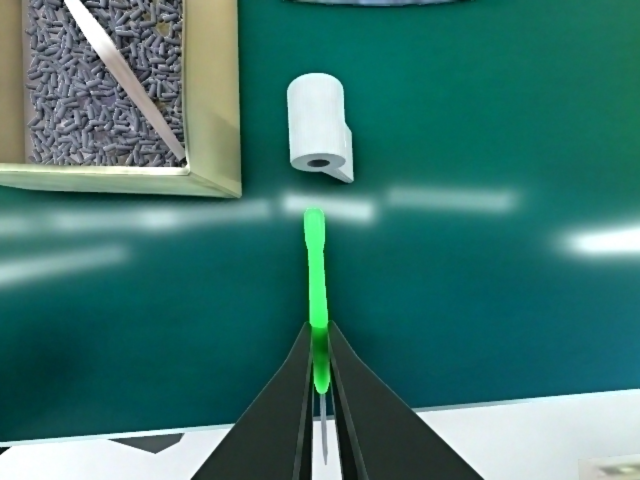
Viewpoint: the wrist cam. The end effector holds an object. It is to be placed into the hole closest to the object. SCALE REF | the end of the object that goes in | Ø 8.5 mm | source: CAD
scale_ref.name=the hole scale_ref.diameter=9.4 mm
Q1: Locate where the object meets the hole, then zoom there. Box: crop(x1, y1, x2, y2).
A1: crop(220, 110, 380, 270)
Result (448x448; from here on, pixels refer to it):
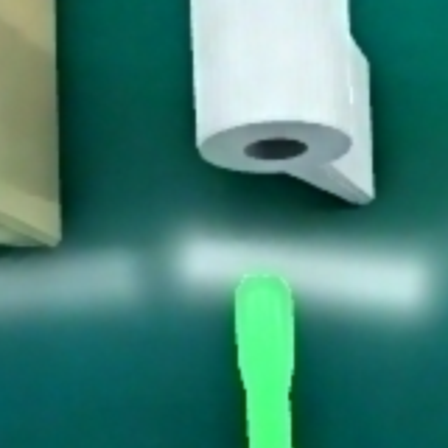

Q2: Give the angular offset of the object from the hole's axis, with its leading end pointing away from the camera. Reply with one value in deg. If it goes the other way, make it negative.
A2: -8
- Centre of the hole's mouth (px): (275, 149)
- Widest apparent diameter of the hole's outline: 64 px
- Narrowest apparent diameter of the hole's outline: 21 px
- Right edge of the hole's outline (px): (308, 148)
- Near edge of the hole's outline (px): (275, 138)
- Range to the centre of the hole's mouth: 9.4 cm
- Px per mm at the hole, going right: 6.9
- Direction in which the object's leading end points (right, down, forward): [-0.04, -0.99, -0.16]
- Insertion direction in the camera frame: [-0.05, -1.00, -0.02]
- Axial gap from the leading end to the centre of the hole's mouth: 17.7 mm
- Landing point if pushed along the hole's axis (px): (256, 158)
